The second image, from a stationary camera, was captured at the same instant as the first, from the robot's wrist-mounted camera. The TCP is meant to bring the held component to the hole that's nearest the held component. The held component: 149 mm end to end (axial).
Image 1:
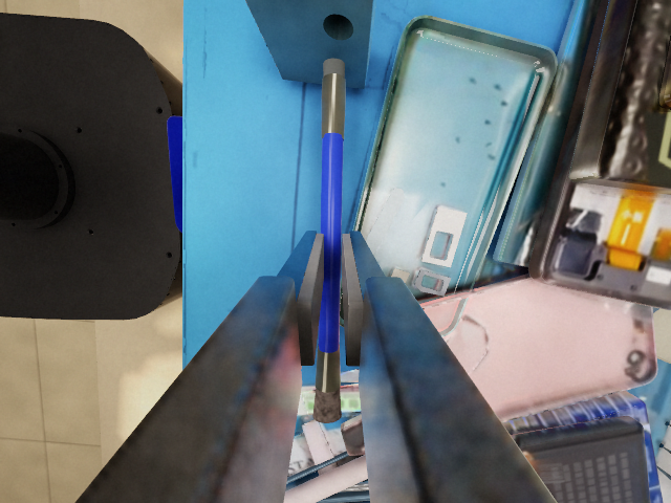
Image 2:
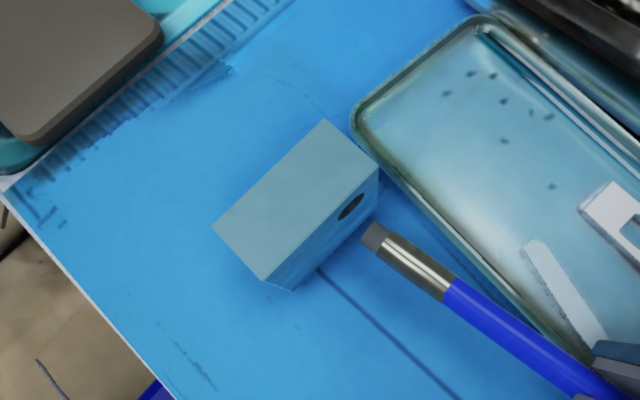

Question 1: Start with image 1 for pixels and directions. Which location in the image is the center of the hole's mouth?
(338, 28)
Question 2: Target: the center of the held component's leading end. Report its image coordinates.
(334, 64)
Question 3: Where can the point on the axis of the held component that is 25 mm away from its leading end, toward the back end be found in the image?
(332, 132)
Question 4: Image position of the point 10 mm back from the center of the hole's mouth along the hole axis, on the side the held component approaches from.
(334, 59)
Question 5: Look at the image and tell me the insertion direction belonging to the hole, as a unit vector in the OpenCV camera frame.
[0.15, -0.98, -0.13]
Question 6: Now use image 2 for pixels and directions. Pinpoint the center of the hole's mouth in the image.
(351, 206)
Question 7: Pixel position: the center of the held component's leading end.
(367, 231)
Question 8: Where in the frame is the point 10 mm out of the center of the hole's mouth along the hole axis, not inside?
(376, 231)
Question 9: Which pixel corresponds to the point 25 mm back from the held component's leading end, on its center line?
(440, 283)
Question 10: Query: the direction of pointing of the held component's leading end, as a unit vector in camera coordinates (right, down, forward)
[-0.78, -0.56, 0.28]
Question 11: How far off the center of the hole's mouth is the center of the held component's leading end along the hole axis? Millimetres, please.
7 mm
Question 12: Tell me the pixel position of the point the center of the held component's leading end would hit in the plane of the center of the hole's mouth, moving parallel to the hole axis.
(349, 214)
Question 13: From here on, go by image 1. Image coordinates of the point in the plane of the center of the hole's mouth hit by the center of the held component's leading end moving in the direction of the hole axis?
(337, 43)
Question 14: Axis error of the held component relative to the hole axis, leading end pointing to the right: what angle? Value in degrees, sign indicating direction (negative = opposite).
-7.1
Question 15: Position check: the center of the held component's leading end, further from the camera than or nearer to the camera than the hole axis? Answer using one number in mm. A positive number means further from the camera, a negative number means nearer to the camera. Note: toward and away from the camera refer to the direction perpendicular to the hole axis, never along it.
7
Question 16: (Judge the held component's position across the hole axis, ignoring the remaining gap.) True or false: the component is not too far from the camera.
False
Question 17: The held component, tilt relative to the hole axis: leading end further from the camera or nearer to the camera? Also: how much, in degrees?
2.8 degrees further
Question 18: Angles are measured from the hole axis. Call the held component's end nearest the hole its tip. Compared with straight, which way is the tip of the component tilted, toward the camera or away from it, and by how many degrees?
Away from the camera, 2.8°
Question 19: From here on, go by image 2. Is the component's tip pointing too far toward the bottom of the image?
Yes
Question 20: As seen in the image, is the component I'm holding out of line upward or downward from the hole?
downward
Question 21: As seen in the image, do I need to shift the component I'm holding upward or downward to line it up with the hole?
upward
